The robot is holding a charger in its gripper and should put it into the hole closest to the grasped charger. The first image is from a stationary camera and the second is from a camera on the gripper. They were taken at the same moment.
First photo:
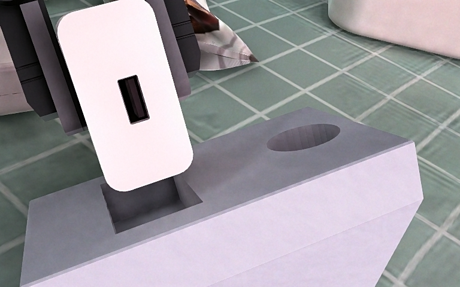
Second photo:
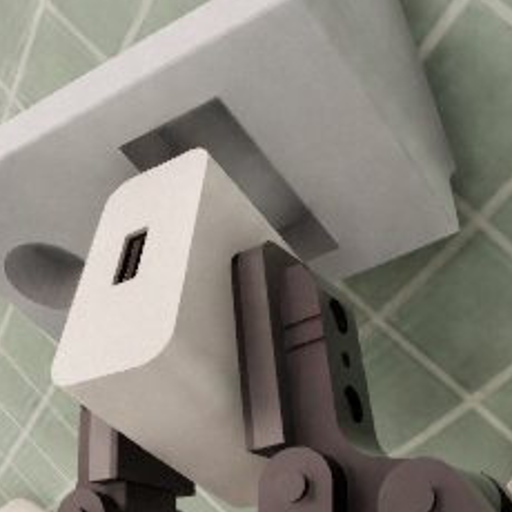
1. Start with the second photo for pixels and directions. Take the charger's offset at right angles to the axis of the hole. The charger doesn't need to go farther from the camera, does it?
No, it doesn't.
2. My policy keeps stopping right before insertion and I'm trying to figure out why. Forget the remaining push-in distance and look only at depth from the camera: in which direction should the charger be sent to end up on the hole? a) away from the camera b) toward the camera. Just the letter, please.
b
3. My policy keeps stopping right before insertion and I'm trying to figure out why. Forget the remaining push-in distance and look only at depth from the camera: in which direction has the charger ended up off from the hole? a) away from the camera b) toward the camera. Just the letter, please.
a
